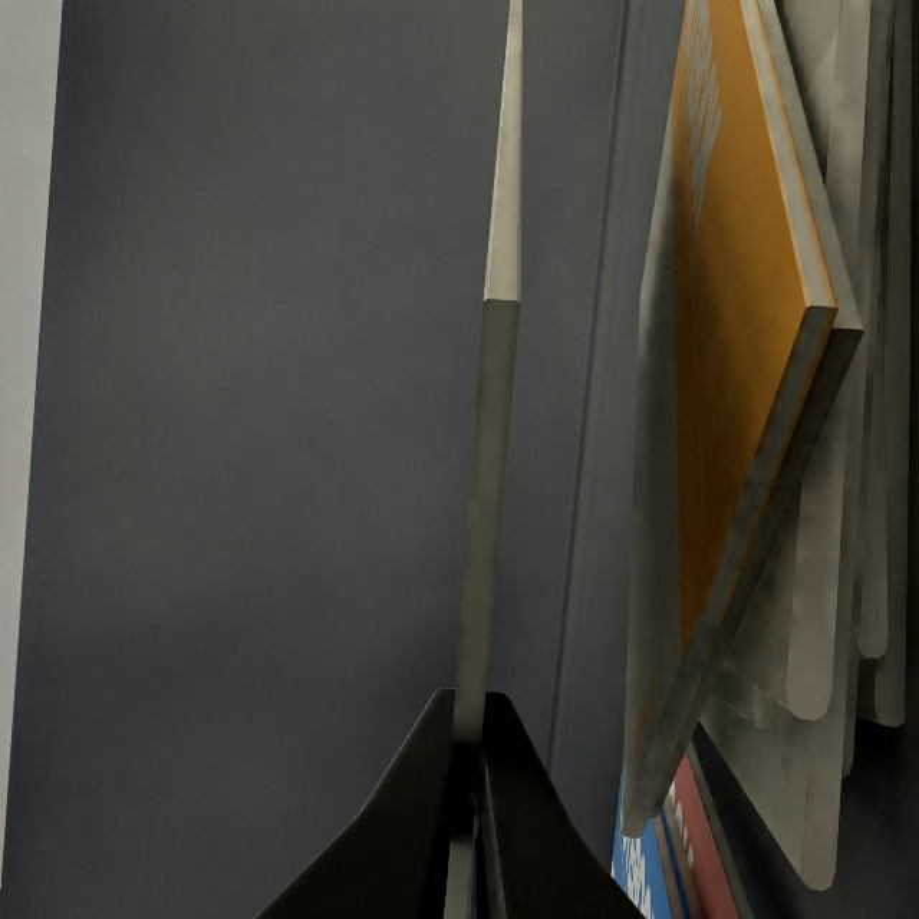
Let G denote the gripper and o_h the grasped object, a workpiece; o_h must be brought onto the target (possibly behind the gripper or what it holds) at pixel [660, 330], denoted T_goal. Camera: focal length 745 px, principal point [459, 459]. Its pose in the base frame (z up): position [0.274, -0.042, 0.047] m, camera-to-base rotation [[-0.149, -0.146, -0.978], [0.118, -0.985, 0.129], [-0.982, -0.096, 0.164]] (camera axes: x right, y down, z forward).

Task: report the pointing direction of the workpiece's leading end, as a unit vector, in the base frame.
[-0.13, 0.05, -0.99]

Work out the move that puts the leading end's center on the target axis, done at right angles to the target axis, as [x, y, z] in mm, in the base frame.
[-17.0, 18.6, 0.0]

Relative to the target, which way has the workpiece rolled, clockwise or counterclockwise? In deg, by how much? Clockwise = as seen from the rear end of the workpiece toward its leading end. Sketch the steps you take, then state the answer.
Across its leading end, its midline runs from [482, 578] to [522, 30]
Matched to the target, that would run from [484, 552] to [522, 46]
So it's rolled about 8° counterclockwise
Answer: 8° counterclockwise

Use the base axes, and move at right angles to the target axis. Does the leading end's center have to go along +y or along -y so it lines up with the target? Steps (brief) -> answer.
Move down in the image ≈ -13.0 mm, along [-0.28, -0.96, 0.00]
Move farther from the camera ≈ 21.6 mm, along [-0.96, 0.28, 0.00]
y: -13.0 × -0.96 + 21.6 × 0.28 = 18.5 mm
Answer: +y

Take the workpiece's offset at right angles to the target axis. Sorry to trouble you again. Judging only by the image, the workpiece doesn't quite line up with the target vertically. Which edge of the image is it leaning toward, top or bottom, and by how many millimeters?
Bottom, 13.0 mm

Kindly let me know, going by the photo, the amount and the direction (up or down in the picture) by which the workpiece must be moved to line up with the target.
Up, 13.0 mm

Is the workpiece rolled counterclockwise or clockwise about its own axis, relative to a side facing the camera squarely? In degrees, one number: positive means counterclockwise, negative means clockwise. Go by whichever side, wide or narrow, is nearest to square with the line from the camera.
-32

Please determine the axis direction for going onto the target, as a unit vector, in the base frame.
[0.00, 0.00, -1.00]

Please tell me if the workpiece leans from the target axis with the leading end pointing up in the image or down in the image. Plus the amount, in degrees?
1° up

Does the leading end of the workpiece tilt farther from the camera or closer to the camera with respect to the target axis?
Farther

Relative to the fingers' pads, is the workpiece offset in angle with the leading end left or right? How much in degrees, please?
89° right

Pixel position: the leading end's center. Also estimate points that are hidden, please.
[497, 374]

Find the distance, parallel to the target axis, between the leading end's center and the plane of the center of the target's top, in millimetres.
36.7 mm

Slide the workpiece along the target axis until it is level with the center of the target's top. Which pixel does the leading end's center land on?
[662, 387]

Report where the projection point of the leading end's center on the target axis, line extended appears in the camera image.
[512, 321]
